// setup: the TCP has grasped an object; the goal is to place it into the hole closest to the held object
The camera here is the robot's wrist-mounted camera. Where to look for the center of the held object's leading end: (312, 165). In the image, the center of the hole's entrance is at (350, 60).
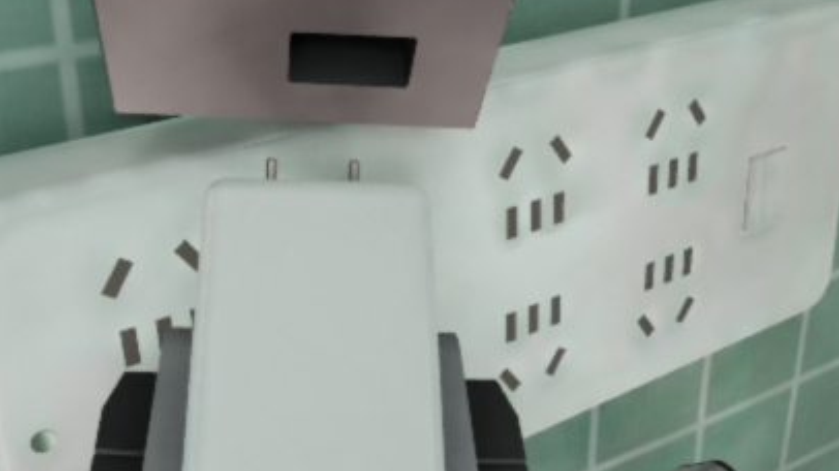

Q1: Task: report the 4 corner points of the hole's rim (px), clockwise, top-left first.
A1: (289, 31), (418, 37), (407, 88), (287, 82)

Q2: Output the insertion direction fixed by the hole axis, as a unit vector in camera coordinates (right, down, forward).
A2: [0.03, -0.75, 0.66]

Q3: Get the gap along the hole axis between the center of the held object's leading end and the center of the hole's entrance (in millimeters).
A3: 7.5

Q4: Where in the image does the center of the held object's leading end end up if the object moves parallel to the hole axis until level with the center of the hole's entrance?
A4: (313, 129)

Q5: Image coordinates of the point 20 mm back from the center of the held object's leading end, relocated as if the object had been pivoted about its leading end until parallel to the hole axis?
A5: (310, 278)

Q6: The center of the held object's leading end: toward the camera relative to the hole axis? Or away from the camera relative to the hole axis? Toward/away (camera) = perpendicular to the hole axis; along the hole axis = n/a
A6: away

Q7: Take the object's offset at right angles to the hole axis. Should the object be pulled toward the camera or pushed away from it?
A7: pulled

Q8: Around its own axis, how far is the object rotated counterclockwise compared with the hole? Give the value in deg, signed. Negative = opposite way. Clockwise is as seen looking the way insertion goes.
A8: +1

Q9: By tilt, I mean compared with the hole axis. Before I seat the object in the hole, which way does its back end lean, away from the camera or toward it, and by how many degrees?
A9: Away from the camera, by 15 degrees.

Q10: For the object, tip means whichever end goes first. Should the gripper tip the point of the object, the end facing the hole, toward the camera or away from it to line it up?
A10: Away from it

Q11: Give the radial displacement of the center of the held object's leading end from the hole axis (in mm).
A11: 16.7
